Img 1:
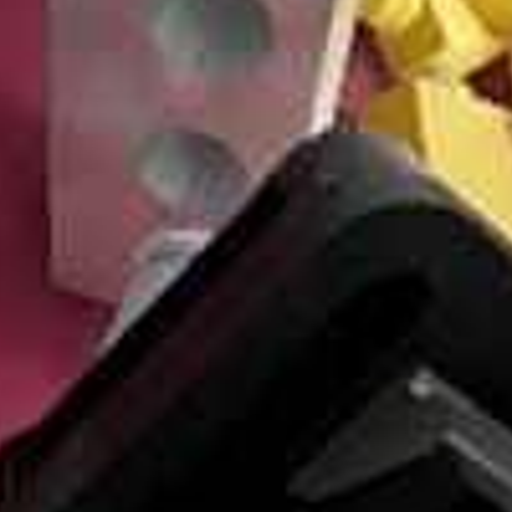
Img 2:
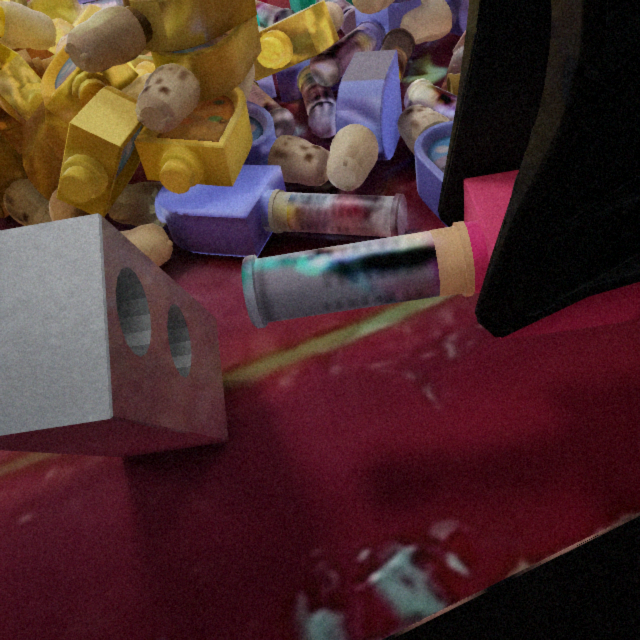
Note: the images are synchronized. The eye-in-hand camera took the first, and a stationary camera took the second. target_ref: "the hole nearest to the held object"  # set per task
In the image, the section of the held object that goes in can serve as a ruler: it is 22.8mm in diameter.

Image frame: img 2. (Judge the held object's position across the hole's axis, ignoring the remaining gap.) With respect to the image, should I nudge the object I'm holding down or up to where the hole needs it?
down
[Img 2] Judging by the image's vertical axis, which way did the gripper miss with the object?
Up
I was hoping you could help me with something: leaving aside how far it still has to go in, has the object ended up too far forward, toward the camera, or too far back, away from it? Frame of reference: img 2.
forward
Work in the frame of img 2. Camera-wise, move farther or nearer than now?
Farther
